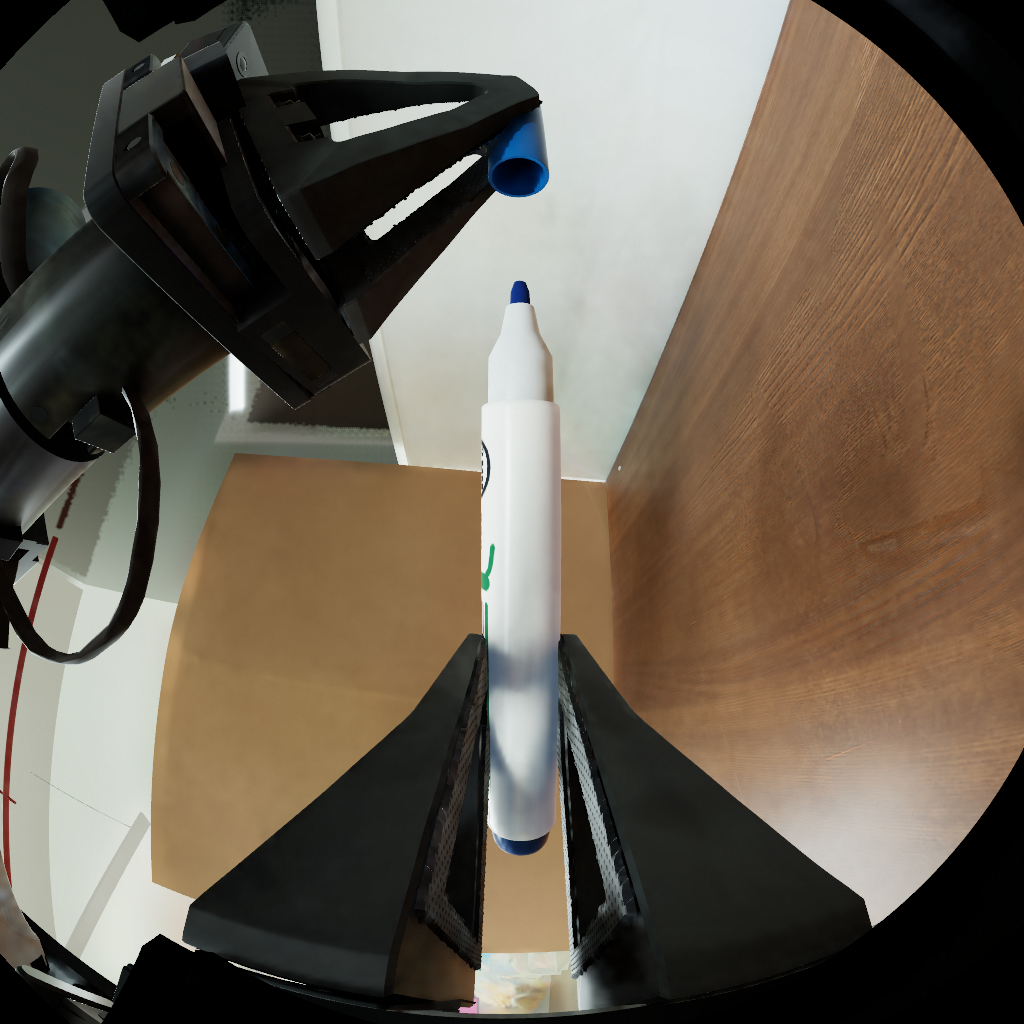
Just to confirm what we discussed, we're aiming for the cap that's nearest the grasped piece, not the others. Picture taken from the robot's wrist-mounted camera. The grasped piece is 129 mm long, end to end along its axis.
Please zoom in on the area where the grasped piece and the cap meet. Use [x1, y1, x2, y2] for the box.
[340, 110, 710, 480]
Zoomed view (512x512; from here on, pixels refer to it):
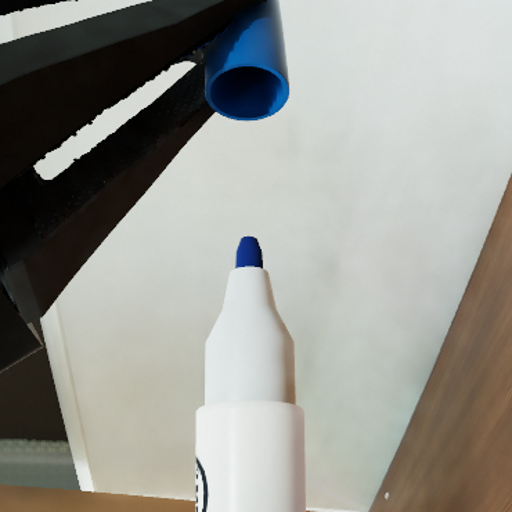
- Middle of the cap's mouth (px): [247, 93]
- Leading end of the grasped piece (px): [248, 235]
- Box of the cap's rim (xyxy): [209, 66, 284, 118]
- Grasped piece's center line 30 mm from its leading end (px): [250, 427]
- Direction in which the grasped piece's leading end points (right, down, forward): [0.00, -1.00, -0.05]
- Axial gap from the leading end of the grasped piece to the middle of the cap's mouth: 36 mm
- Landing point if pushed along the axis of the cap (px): [245, 86]
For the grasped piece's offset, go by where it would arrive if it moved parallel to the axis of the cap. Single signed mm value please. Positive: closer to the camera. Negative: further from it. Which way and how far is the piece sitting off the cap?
2
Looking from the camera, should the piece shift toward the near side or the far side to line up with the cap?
Far side
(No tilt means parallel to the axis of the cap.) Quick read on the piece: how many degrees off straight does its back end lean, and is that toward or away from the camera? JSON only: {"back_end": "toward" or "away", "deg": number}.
{"back_end": "away", "deg": 11}
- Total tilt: 11°
